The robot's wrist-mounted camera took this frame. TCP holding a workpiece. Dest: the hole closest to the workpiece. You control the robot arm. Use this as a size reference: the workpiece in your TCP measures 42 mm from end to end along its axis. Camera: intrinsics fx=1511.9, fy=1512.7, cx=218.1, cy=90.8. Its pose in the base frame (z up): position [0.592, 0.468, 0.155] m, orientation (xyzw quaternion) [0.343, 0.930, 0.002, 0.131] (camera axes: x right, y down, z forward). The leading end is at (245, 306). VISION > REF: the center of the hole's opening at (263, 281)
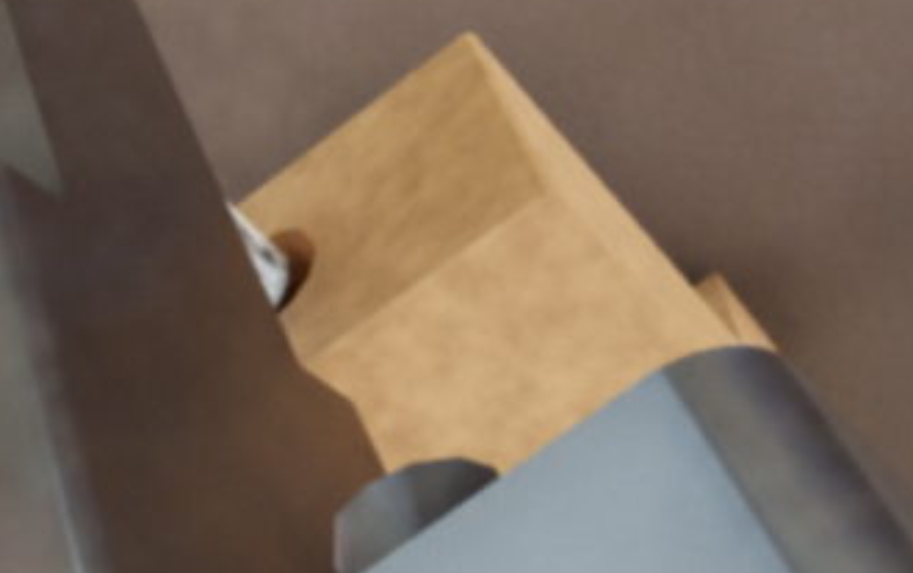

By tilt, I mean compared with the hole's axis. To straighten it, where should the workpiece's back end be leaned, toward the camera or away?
It should be leaned toward the camera.
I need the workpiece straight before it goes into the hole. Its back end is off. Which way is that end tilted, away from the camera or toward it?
Away from the camera.
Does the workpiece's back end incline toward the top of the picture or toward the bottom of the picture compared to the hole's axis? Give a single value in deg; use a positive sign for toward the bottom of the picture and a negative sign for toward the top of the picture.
0
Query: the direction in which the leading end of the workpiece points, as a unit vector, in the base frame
[0.01, 0.92, -0.40]
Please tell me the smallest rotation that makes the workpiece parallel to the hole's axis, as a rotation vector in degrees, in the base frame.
[-6, -1, -2]
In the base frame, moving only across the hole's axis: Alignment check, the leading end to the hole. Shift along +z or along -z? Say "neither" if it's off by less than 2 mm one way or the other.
-z
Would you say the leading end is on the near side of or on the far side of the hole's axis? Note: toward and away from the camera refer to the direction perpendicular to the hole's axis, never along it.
near side
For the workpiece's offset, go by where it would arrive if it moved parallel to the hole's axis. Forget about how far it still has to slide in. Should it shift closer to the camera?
No
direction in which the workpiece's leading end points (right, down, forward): [0.67, 0.67, 0.31]
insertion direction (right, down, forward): [0.64, 0.65, 0.40]
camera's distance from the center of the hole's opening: 11.2 cm
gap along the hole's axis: 1 mm
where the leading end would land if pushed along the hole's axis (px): (256, 316)
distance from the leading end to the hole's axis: 3 mm
